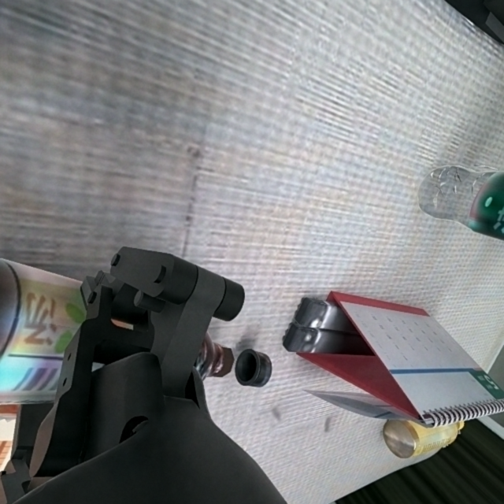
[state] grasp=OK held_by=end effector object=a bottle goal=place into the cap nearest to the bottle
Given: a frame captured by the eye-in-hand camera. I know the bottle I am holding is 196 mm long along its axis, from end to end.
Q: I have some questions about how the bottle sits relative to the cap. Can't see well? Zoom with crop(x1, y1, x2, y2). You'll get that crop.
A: crop(180, 310, 280, 410)
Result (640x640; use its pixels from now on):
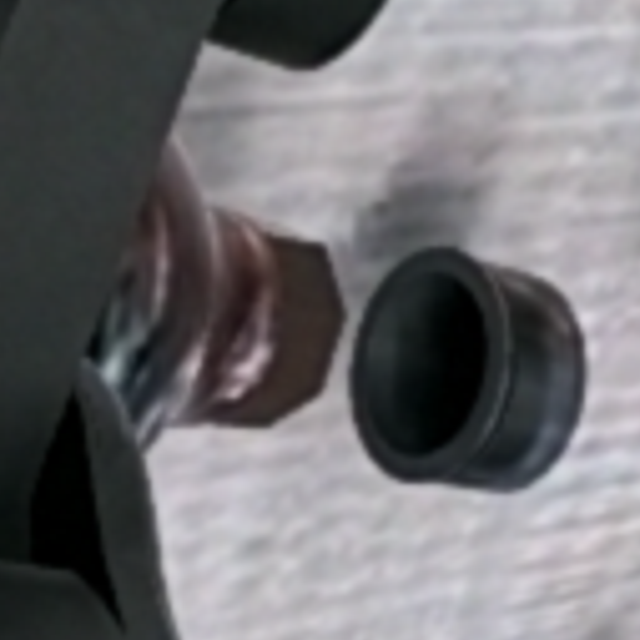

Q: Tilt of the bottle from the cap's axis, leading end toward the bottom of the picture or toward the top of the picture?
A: Up

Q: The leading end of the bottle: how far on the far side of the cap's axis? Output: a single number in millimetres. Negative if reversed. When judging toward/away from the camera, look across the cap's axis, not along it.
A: -1.8

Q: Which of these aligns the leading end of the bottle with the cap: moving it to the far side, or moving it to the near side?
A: Far side

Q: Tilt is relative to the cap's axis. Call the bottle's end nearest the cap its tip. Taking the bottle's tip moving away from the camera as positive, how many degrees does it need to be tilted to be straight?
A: -9°

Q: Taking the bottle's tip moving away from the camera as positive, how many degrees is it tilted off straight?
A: 9°

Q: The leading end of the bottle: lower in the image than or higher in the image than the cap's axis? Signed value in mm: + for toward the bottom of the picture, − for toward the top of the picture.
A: -0.5

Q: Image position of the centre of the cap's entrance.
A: (424, 362)

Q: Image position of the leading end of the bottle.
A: (271, 323)

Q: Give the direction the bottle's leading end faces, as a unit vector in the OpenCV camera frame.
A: [0.60, 0.35, 0.72]

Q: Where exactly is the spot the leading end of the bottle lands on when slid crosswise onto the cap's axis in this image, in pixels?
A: (261, 326)

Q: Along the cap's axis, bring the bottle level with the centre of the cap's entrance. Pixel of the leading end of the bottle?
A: (434, 360)

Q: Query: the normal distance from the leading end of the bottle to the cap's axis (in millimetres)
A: 1.9
